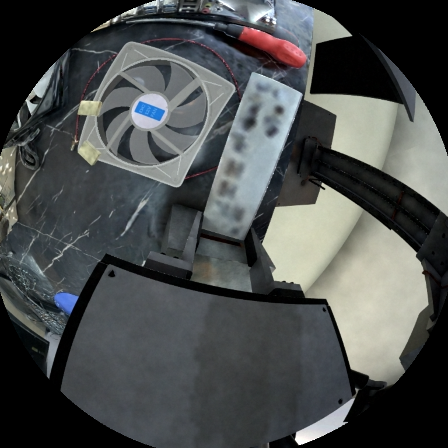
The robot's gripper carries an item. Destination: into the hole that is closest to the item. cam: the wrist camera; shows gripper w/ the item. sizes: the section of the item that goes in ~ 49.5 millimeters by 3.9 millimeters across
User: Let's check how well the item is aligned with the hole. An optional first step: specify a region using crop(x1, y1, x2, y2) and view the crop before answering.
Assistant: crop(120, 70, 370, 320)
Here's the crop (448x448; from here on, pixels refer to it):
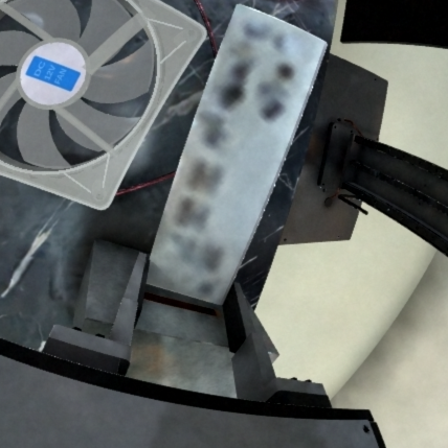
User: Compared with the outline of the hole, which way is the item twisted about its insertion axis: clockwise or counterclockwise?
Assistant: It's twisted clockwise.
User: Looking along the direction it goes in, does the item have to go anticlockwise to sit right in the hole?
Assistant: Yes
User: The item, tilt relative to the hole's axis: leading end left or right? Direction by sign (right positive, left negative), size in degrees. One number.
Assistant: 7
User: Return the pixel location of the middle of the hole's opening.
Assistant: (178, 304)
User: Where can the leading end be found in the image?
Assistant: (183, 294)
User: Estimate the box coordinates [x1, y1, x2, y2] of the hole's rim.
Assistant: [135, 290, 215, 315]
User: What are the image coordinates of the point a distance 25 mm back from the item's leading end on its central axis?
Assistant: (197, 256)
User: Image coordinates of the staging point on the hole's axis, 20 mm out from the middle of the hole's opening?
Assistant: (192, 276)
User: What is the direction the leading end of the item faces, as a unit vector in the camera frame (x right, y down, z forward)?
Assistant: [-0.32, 0.86, 0.41]
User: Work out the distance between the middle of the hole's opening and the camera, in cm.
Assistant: 17.1 cm
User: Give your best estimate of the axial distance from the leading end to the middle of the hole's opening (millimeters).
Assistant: 7
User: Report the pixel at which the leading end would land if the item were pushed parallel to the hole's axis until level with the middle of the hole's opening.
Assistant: (178, 302)
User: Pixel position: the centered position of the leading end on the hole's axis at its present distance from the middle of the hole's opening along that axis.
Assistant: (182, 295)
